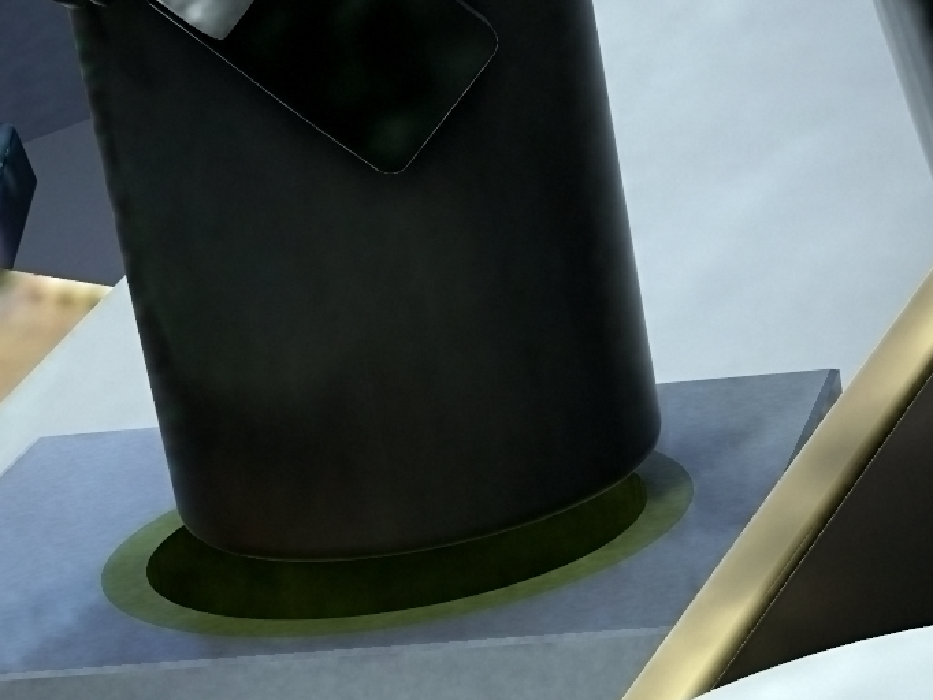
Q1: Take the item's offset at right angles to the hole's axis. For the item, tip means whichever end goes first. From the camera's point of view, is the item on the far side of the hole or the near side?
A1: The far side
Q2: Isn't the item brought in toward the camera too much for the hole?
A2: No
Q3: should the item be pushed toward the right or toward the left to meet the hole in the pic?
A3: toward the left
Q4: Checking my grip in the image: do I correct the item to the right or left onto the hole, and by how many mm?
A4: Left, 4 mm
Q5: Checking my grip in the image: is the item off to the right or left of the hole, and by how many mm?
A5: Right, 4 mm
